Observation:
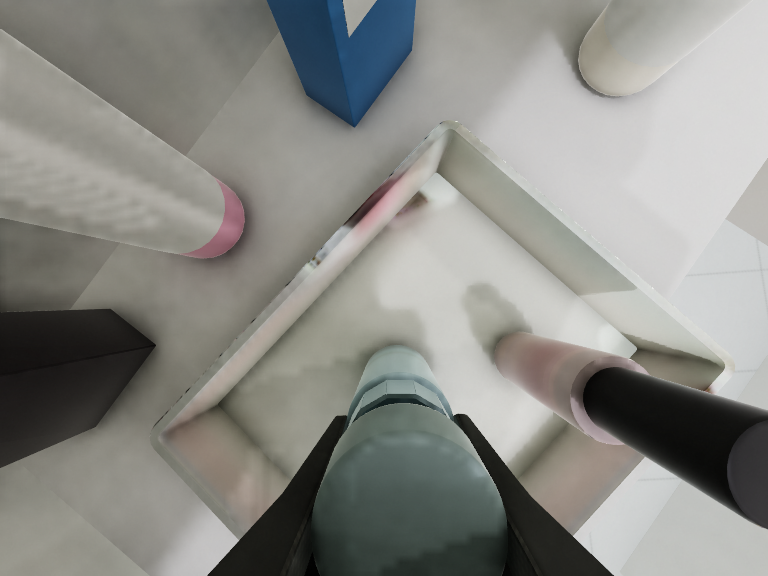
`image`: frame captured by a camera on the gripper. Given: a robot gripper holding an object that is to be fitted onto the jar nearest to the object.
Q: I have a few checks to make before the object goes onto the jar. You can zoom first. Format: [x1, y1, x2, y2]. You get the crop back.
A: [310, 286, 600, 576]
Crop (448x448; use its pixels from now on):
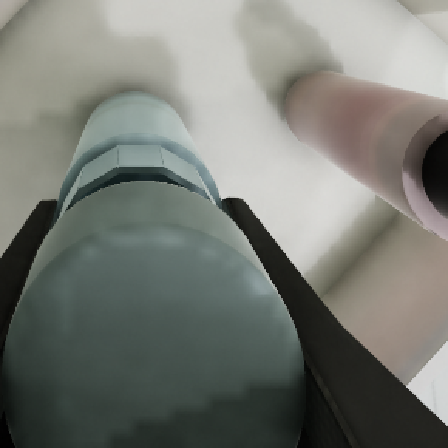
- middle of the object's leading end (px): (145, 298)
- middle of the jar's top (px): (141, 256)
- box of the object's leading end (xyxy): [28, 178, 264, 422]
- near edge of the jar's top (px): (135, 164)
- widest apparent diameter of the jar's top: 187 px
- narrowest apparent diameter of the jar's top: 178 px
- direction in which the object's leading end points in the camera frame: [0.03, 0.05, 1.00]
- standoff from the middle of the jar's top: 8 mm
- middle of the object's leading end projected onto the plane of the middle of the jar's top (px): (143, 268)

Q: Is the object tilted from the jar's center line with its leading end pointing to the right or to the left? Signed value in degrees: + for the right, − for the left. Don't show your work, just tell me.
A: -1

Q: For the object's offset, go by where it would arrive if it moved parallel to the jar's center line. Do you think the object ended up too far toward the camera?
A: No

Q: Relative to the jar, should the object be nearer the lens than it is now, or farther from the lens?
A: Nearer
